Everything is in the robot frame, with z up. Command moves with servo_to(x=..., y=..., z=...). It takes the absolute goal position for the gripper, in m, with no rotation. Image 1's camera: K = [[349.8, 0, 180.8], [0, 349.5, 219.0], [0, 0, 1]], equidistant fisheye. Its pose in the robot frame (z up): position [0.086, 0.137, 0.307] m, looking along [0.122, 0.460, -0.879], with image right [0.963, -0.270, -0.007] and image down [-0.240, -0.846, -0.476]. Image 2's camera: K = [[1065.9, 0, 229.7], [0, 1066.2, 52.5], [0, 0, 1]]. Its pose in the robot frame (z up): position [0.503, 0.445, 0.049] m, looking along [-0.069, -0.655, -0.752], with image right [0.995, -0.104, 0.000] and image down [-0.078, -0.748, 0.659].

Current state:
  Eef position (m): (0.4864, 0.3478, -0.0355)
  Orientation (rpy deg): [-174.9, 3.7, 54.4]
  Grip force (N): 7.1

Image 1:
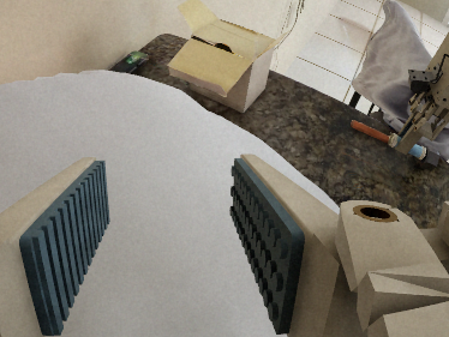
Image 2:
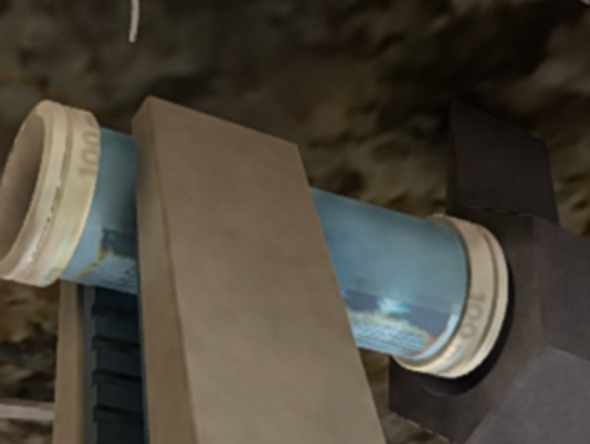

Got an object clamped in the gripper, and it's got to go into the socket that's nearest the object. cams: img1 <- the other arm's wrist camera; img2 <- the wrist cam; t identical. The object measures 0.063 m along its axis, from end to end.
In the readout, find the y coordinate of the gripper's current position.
0.3478
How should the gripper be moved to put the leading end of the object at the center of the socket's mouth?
servo_to(x=0.4864, y=0.3433, z=-0.0361)
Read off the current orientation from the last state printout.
[-174.9, 3.7, 54.4]
